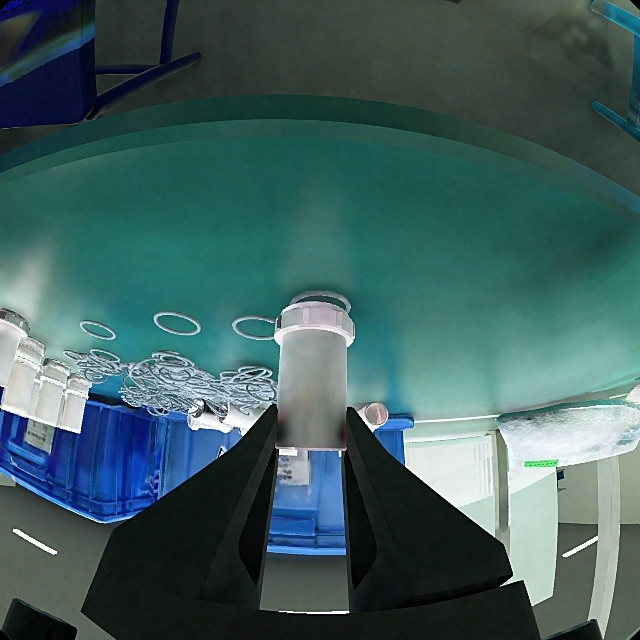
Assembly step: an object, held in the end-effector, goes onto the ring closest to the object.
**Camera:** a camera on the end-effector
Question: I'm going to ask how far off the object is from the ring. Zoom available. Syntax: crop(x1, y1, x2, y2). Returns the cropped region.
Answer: crop(200, 280, 440, 520)
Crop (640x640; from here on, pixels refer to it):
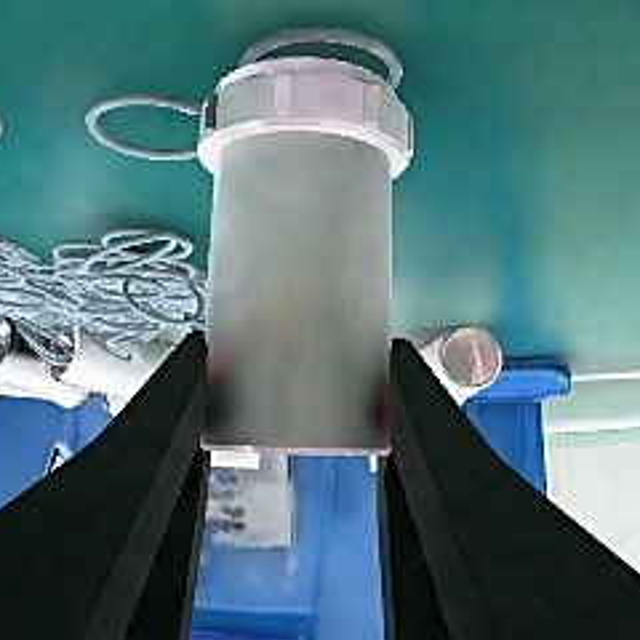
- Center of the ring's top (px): (319, 78)
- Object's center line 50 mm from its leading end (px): (295, 451)
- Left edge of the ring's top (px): (237, 76)
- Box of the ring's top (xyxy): [238, 35, 402, 115]
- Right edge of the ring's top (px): (401, 80)
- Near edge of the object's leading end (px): (305, 53)
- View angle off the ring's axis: 61.0 deg
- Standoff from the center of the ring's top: 3.2 mm
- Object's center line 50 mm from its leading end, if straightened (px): (296, 450)
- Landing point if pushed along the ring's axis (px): (305, 78)
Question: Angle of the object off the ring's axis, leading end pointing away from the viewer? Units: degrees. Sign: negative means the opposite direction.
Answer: -2.4
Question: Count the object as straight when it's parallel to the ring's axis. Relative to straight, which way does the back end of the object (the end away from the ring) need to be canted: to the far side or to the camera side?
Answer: Camera side
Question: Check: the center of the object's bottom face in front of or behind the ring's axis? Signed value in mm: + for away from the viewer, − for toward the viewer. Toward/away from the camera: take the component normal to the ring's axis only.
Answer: -0.1
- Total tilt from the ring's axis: 2.4 deg
